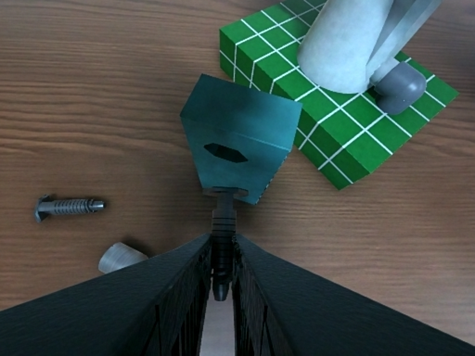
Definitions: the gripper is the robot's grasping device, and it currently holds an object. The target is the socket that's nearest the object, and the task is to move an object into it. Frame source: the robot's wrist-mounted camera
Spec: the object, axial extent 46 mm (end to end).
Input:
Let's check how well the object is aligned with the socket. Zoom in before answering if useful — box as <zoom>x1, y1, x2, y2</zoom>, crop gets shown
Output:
<zoom>90, 70, 320, 300</zoom>
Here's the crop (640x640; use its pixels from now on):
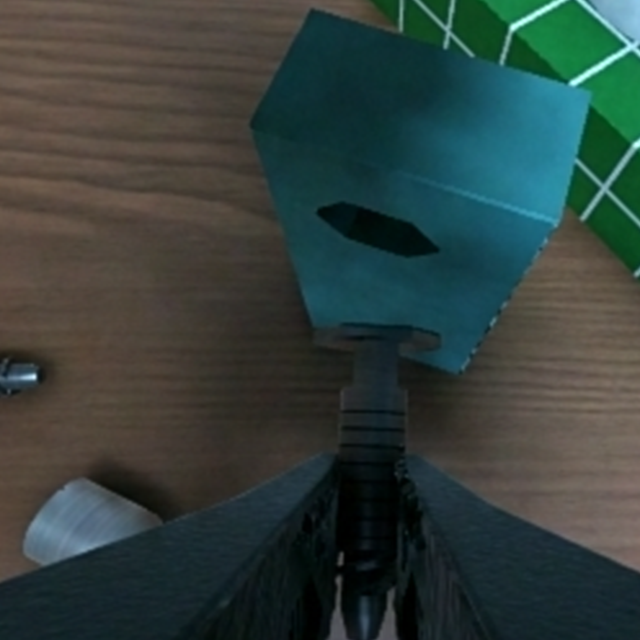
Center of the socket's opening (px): (376, 231)
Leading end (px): (378, 330)
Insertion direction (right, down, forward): [0.31, -0.88, 0.36]
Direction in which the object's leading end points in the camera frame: [0.03, -0.96, 0.27]
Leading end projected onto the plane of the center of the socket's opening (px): (409, 242)
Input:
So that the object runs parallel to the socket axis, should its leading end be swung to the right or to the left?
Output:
Right
